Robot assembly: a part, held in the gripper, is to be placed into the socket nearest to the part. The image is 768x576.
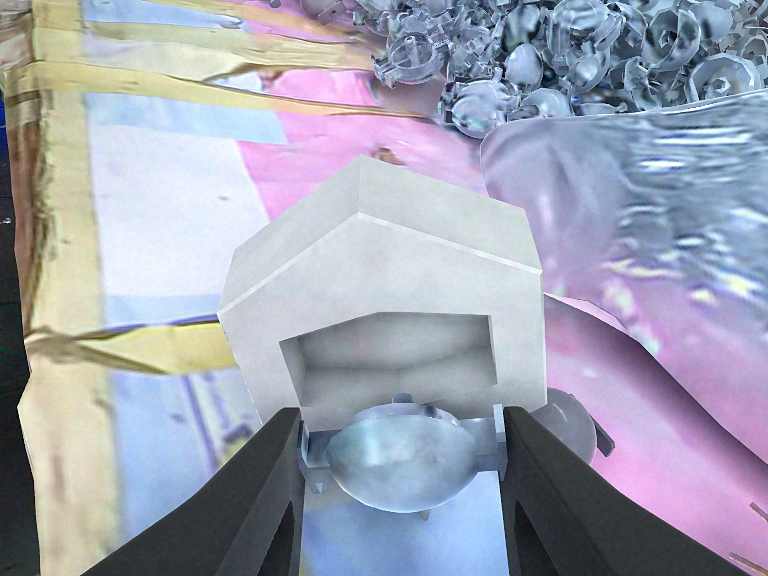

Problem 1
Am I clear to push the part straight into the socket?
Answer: Not yet. Swing the part's back end 9° toward the camera, pivoting on its leading end. Shift the part 1.9 mm left and 6.3 mm toward the camera. Then guide it straight in.
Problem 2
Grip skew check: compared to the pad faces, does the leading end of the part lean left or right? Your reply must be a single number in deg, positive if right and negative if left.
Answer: 1
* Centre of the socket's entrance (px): [390, 363]
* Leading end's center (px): [403, 398]
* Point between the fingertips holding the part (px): [401, 436]
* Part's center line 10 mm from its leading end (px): [403, 451]
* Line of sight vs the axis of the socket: 44°
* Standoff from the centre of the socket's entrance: 2.0 mm
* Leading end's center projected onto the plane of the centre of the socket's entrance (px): [402, 389]
